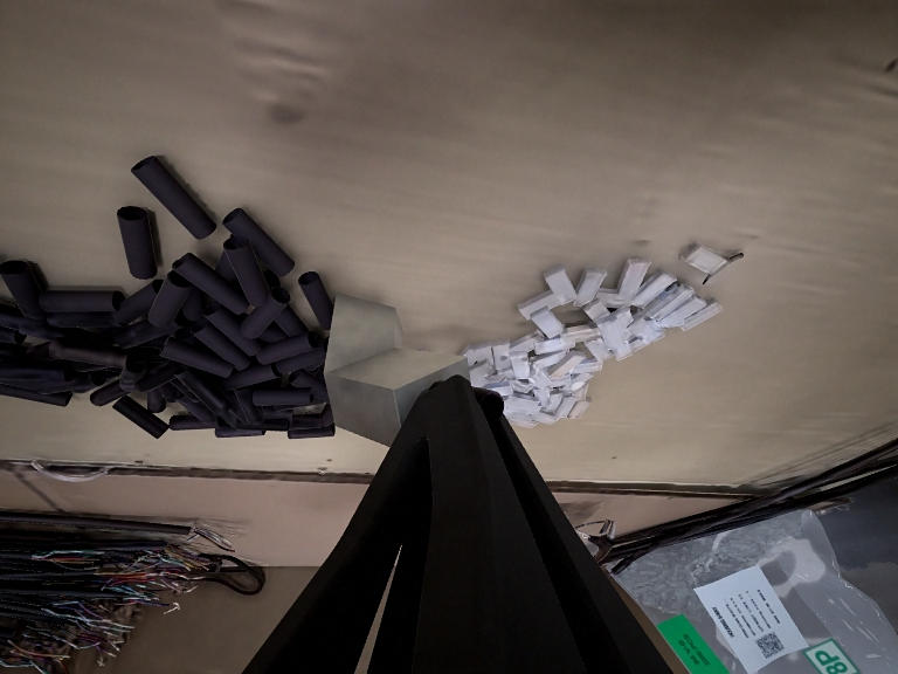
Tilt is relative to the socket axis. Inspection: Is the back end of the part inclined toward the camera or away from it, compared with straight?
The back end is inclined 13.4° toward the camera.

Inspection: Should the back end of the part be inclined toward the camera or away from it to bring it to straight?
The back end should be inclined 13.4° away from the camera.

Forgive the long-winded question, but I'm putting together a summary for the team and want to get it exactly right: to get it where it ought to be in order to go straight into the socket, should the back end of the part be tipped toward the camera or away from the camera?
Away

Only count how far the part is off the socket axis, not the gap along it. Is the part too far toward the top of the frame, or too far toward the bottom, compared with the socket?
Too far toward the top
